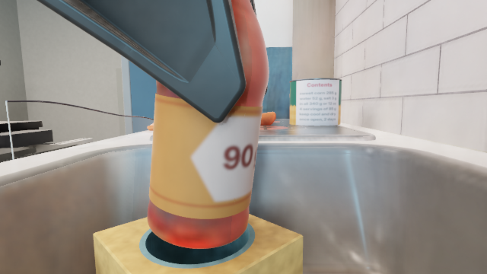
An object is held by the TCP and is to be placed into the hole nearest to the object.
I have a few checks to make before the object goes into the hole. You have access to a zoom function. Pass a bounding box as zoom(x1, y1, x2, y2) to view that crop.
zoom(120, 64, 330, 274)
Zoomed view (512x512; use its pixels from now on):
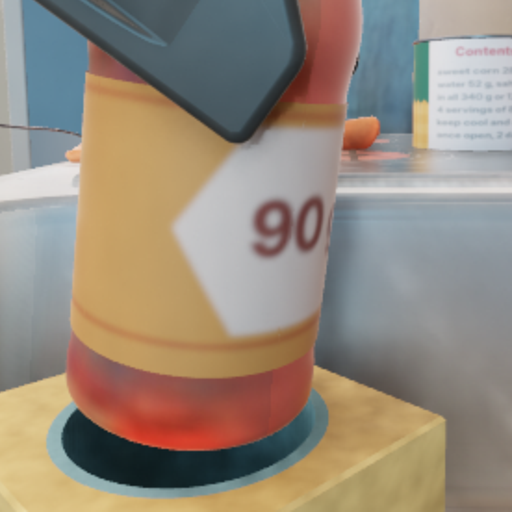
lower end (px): (190, 387)
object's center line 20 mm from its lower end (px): (204, 252)
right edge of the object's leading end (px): (306, 389)
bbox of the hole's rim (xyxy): [62, 366, 315, 488]
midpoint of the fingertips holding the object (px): (314, 94)
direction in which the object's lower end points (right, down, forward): [-0.12, 0.98, 0.17]
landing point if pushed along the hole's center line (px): (191, 417)
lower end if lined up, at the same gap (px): (191, 386)
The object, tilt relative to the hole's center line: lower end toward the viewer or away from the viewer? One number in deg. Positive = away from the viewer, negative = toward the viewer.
+4.7
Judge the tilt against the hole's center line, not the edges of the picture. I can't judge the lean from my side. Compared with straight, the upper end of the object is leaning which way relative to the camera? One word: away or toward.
toward
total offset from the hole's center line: 0 mm
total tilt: 8.2°
